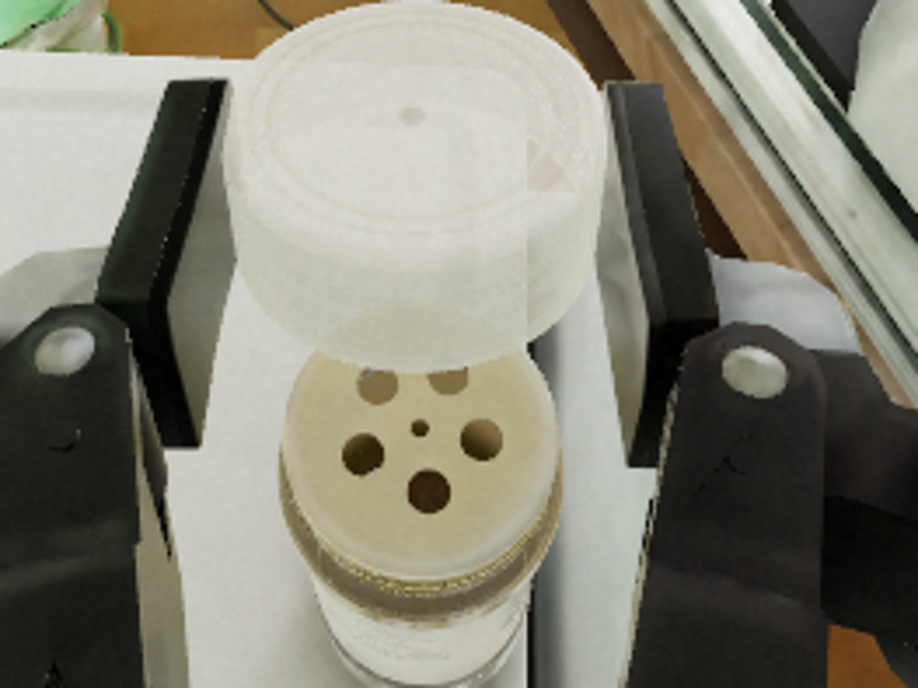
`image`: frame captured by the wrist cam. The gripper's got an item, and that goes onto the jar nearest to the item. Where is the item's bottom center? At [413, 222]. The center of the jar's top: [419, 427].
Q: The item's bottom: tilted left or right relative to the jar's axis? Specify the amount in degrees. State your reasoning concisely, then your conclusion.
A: Bottom at [413, 222]
10 mm back along its center line: [413, 163]
If it were straight, that would be at [413, 180]
The difference has a component of 0.1 px right
At about 8.64 px/mm, that's 0.1 / 8.64 = 0.0 mm
Its top leans asin(0.0 / 10) = 0° that way
Answer: 0 deg
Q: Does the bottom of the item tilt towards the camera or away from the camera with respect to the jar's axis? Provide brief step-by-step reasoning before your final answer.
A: If it were straight, the item would be seen about 29° from end-on
It's seen about 42° from end-on
Its top leans 42 - 29 = 13° away from the camera, so its bottom points towards the camera
Answer: Towards
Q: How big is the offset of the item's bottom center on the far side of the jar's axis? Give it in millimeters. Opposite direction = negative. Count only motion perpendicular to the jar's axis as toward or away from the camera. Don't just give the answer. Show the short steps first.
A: Bottom at [413, 222], jar at [419, 427]
Gap along the axis ≈ 38.3 mm
Pushed straight on, it lands at [415, 347]
Its miss has a component of 80.1 px away from the camera
Scale that way ≈ 6.65 px/mm
Offset = 80.1 / 6.65 = 12.0 mm
Answer: 12.0
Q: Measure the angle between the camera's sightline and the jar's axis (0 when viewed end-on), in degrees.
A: 19 deg
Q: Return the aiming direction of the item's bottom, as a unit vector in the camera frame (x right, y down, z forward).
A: [0.04, 0.76, 0.64]
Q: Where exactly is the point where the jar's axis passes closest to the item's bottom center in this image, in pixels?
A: [418, 314]
